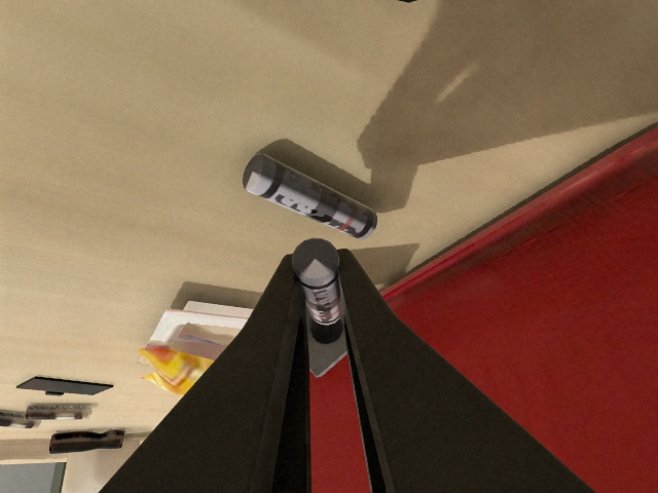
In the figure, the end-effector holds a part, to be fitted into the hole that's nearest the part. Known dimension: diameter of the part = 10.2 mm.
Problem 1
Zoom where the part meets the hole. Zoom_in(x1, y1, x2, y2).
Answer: zoom_in(280, 250, 390, 360)
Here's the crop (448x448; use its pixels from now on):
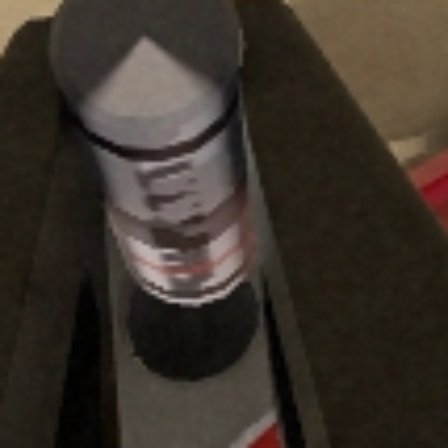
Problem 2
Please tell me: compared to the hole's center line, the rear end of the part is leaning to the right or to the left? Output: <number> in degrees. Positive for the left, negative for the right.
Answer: 0.3
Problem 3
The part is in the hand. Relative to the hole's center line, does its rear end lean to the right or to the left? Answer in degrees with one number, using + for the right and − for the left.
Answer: -0.3
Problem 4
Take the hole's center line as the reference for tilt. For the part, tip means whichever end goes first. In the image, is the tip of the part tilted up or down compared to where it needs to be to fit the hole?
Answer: down
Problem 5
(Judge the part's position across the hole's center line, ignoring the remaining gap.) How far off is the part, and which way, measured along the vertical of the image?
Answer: 2.9 mm toward the top
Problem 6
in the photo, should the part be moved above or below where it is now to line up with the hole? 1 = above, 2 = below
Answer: 2
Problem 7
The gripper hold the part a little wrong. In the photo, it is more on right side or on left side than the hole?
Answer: Right side
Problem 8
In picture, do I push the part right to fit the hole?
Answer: No
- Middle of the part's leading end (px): (191, 242)
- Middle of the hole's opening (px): (187, 308)
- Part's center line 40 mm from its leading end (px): (150, 62)
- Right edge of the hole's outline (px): (260, 308)
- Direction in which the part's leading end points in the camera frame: [0.05, 0.38, 0.92]
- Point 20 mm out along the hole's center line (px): (173, 284)
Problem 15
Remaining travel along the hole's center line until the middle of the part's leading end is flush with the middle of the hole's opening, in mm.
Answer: Unclear when looking along the axis: roughly 8 to 25 mm. A look from the side would settle it.
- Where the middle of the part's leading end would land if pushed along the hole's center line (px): (204, 274)
